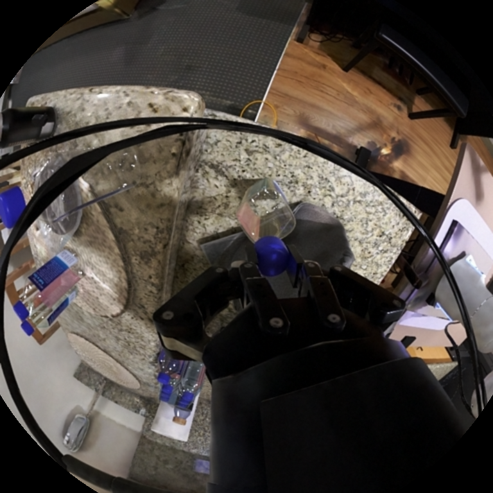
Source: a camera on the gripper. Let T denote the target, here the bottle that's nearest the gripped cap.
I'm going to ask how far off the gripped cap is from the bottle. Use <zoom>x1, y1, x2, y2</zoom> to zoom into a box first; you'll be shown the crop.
<zoom>230, 200, 330, 300</zoom>
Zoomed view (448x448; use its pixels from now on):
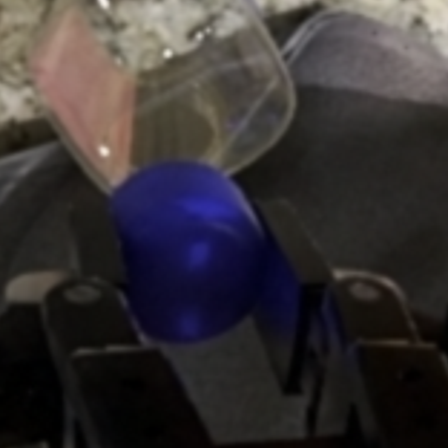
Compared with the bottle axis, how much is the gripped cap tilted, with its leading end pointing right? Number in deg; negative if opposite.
-9
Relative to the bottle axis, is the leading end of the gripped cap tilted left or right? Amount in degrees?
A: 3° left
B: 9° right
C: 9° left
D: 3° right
C
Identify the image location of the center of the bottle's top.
[161, 156]
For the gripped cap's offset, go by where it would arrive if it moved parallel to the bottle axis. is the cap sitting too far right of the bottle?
yes
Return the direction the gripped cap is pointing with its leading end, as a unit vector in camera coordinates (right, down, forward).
[-0.07, -0.42, 0.91]
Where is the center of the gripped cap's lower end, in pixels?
[174, 233]
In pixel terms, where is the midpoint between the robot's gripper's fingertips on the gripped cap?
[177, 245]
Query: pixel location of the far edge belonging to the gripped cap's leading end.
[173, 301]
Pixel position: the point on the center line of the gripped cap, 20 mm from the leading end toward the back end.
[192, 283]
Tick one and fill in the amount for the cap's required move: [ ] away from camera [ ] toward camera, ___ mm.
Toward camera, 8 mm
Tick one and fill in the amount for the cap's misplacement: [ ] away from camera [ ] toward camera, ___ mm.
Away from camera, 8 mm
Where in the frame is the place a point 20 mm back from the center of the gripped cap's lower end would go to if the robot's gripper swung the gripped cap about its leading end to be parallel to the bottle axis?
[174, 287]
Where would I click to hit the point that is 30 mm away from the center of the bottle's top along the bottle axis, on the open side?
[160, 222]
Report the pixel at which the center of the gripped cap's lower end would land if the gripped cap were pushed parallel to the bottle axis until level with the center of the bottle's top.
[173, 192]
